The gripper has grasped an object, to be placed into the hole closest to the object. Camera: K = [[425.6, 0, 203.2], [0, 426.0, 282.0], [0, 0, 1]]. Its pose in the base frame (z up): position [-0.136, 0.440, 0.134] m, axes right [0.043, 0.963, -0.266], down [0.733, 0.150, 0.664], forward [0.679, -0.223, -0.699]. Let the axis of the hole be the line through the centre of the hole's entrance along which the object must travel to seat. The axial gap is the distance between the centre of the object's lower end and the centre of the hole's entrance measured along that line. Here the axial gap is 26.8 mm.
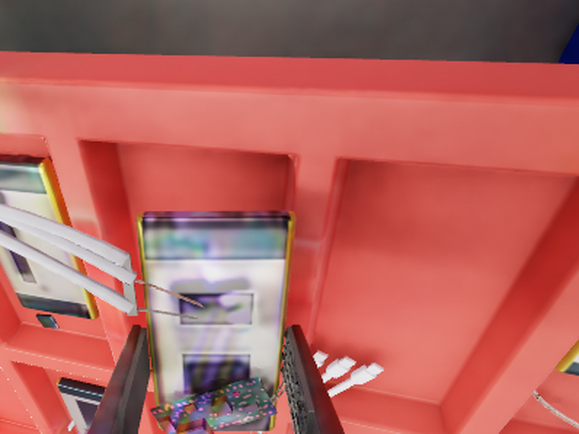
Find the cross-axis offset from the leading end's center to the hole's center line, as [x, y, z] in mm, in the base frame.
[13.0, -18.8, 0.0]
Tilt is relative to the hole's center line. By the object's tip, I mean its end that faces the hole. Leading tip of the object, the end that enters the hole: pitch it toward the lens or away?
Toward the lens
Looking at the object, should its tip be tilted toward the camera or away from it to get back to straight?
toward
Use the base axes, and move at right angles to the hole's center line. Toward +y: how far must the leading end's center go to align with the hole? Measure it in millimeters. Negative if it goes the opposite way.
-18.8
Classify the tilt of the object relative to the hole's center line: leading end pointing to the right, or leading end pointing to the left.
left
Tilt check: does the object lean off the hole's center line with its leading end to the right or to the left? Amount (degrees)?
10.1° left
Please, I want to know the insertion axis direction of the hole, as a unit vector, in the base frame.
[0.00, 0.00, -1.00]
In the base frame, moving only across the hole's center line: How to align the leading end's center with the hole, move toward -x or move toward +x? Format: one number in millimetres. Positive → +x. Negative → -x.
13.0
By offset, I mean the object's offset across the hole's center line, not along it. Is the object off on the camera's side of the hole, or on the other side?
the camera's side
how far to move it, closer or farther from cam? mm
farther, 17.6 mm
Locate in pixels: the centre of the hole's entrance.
[194, 300]
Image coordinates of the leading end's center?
[216, 328]
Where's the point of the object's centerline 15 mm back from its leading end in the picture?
[216, 350]
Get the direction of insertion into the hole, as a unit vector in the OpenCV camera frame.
[0.27, -0.66, 0.70]
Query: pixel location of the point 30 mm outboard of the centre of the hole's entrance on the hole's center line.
[176, 344]
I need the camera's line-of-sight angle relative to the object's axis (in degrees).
37.4
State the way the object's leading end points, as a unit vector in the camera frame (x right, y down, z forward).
[0.03, -0.52, 0.85]
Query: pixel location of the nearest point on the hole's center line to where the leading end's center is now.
[178, 339]
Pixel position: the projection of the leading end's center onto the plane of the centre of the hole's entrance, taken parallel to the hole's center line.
[229, 287]
